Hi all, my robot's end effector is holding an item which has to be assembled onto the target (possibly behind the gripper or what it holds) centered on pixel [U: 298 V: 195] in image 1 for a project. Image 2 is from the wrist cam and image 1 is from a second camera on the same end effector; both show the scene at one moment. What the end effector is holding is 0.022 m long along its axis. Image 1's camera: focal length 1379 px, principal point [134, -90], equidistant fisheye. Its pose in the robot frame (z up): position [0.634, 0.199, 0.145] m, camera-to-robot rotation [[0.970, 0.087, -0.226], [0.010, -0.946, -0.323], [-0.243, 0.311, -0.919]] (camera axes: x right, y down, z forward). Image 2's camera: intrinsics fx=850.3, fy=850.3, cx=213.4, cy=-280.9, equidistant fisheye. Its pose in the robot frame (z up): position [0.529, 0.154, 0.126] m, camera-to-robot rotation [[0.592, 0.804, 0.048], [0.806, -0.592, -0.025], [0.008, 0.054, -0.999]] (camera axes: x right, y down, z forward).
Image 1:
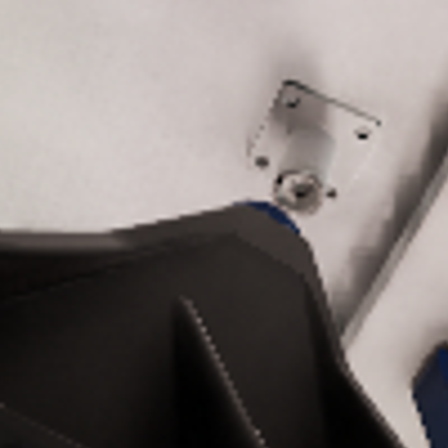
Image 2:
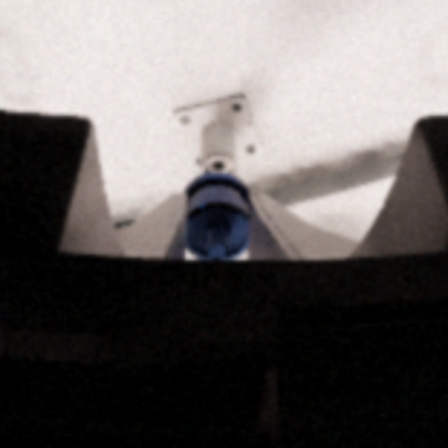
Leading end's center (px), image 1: [257, 245]
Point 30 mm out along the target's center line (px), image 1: [266, 306]
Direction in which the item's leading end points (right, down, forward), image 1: [0.40, -0.17, 0.90]
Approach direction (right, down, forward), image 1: [0.24, -0.31, 0.92]
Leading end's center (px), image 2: [216, 202]
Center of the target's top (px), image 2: [218, 170]
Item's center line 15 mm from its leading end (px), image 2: [217, 234]
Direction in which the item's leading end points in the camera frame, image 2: [-0.01, 0.15, 0.99]
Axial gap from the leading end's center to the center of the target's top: 18 mm
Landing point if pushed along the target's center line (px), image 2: [215, 156]
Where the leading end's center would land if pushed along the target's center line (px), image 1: [277, 183]
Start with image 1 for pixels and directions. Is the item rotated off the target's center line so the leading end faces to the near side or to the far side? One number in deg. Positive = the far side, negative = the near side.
5
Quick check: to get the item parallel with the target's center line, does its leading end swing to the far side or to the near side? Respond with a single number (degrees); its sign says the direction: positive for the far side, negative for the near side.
-5
